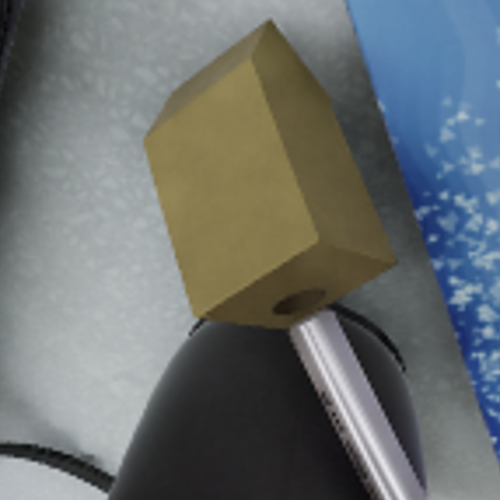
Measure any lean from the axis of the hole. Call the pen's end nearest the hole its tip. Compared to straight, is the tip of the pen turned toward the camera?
Yes

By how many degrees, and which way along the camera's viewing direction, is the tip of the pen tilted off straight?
10° toward the camera

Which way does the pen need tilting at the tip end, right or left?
Right

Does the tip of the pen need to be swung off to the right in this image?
Yes.

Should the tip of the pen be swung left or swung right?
It should be swung right.
